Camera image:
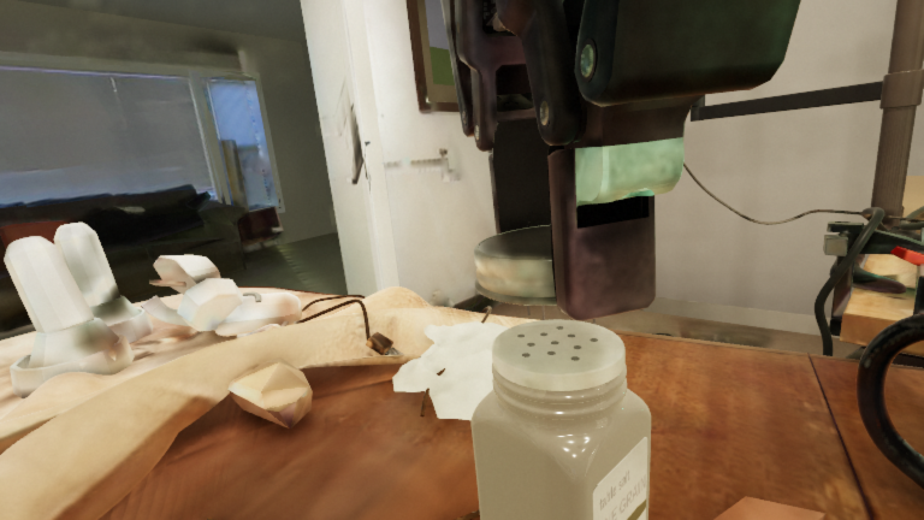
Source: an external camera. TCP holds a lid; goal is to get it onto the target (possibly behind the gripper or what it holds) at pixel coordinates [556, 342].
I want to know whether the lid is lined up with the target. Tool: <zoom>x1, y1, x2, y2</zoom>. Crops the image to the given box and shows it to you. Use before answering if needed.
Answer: <zoom>410, 210, 660, 460</zoom>
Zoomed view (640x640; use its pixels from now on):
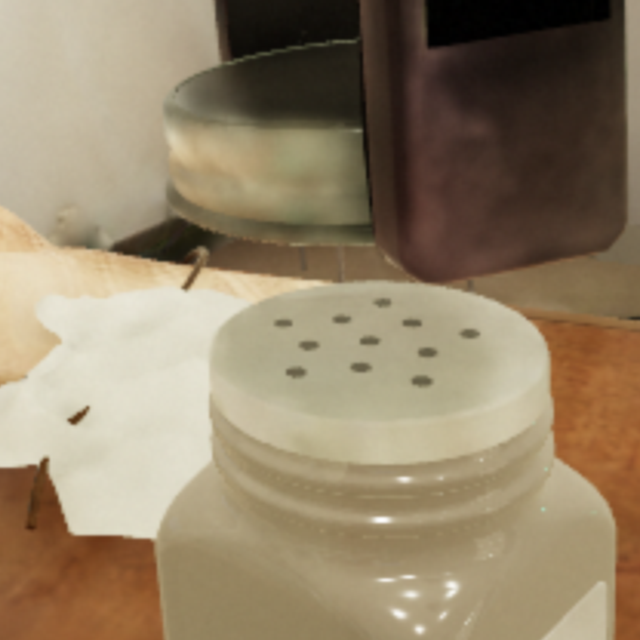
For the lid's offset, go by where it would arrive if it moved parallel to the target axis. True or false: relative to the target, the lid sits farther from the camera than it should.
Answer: False
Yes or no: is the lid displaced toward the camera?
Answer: Yes
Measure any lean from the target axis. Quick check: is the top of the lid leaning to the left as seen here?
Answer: Yes.
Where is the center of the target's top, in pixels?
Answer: (372, 339)
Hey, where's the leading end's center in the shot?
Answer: (365, 174)
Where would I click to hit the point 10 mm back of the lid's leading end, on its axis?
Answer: (358, 86)
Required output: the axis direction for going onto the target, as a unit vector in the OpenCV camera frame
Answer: [0.09, 0.97, 0.23]
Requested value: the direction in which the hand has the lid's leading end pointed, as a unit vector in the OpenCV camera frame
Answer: [0.13, 0.96, 0.25]
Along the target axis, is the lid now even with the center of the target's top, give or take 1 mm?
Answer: No
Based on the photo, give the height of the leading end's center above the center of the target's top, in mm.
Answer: 21.2 mm
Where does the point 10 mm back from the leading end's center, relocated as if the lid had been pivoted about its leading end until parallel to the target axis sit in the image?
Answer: (361, 86)
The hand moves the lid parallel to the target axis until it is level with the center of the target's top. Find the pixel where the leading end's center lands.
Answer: (372, 350)
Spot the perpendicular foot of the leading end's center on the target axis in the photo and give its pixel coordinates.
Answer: (365, 166)
